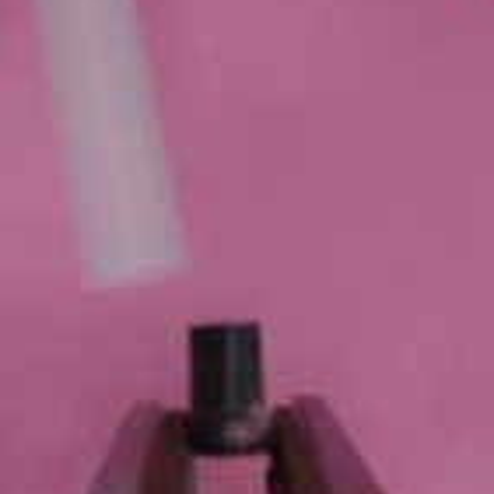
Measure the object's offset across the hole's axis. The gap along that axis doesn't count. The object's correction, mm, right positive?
-7 mm
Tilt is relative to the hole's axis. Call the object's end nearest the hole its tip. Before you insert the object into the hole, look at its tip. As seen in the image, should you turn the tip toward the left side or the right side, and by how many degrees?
The left side, 9 degrees
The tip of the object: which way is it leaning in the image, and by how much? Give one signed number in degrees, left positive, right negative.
-9°
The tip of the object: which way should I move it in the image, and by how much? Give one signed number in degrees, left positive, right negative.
9°
